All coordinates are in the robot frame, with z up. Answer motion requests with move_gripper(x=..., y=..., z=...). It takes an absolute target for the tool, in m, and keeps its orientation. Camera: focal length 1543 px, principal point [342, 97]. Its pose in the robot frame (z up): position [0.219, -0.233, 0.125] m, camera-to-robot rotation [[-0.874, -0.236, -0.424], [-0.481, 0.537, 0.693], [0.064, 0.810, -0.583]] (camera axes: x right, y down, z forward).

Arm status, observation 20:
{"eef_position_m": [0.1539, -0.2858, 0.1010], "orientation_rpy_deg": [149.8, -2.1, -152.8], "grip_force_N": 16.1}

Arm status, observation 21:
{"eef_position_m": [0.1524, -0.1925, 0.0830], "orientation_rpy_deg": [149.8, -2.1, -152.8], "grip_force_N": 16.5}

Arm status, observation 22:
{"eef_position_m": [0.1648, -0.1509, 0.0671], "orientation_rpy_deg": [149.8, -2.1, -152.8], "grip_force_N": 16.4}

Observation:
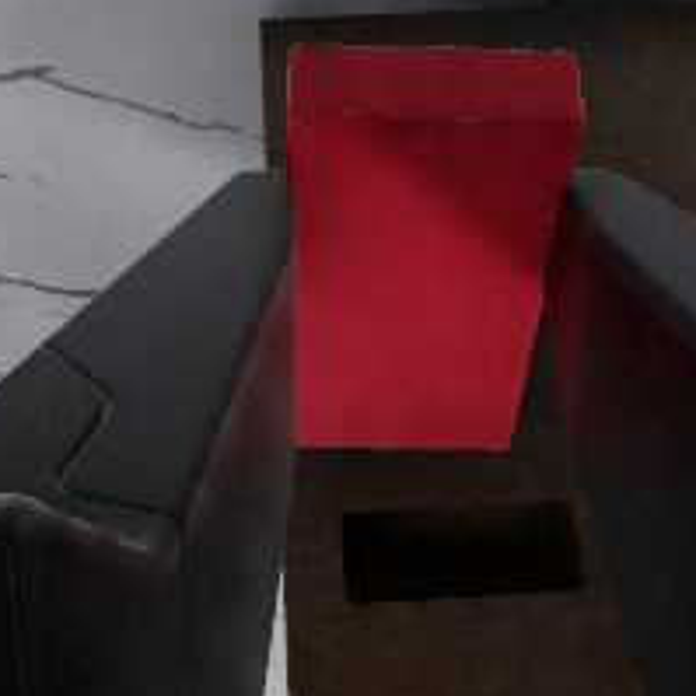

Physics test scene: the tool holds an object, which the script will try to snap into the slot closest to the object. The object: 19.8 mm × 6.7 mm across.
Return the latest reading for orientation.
[149.8, -2.1, -152.8]
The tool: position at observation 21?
[0.1524, -0.1925, 0.0830]
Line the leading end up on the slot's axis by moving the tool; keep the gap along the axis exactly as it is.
move_gripper(x=0.1597, y=-0.1536, z=0.0755)
